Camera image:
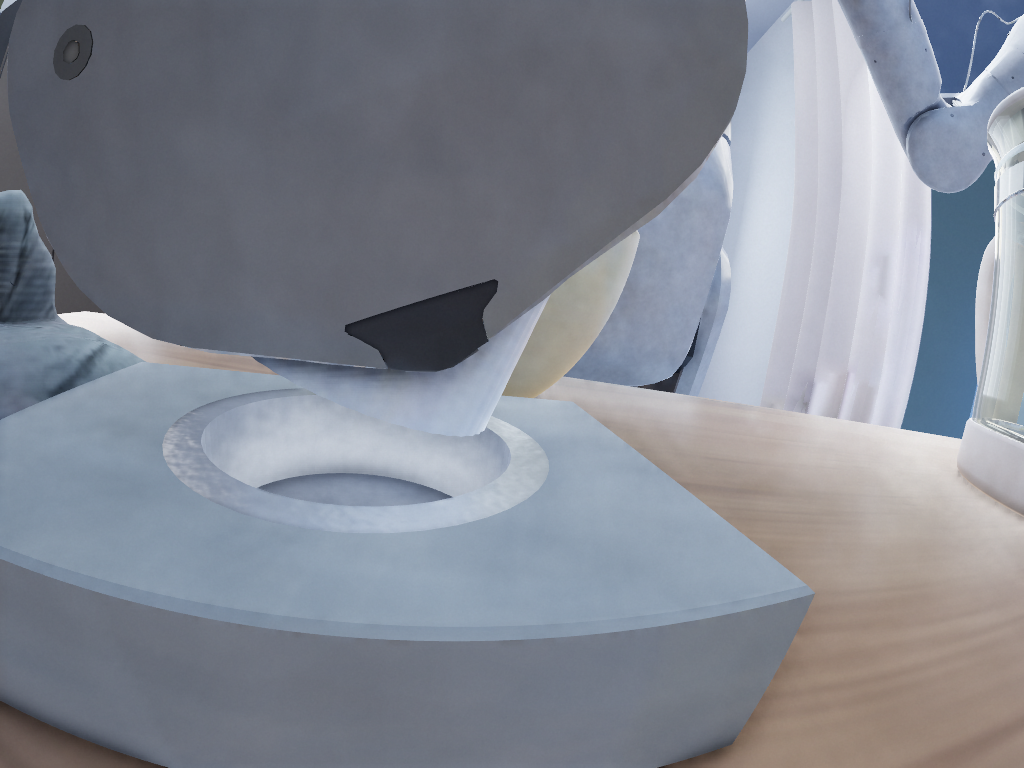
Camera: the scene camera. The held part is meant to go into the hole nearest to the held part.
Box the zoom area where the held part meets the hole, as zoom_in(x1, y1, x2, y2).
zoom_in(10, 90, 640, 720)
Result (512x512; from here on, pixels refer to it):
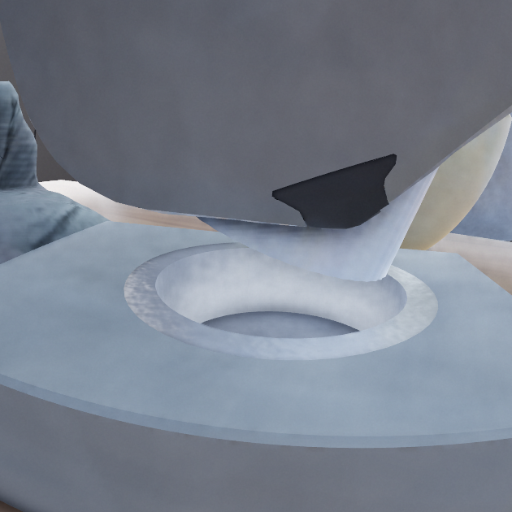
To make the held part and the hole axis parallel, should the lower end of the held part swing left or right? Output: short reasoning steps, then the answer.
Lower end at (280, 222)
10 mm back along its center line: (306, 163)
If it were straight, that would be at (286, 157)
The difference has a component of 20.5 px right
At about 6.51 px/mm, that's 20.5 / 6.51 = 3.1 mm
Its tail end leans asin(3.1 / 10) = 18° that way, so its lower end points left
Final answer: right
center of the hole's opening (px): (281, 279)
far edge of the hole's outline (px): (282, 248)
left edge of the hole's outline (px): (161, 271)
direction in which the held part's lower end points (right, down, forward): [-0.44, 0.89, 0.11]
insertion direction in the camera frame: [-0.14, 0.97, 0.19]
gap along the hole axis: 9.3 mm
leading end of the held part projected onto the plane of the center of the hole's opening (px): (276, 279)
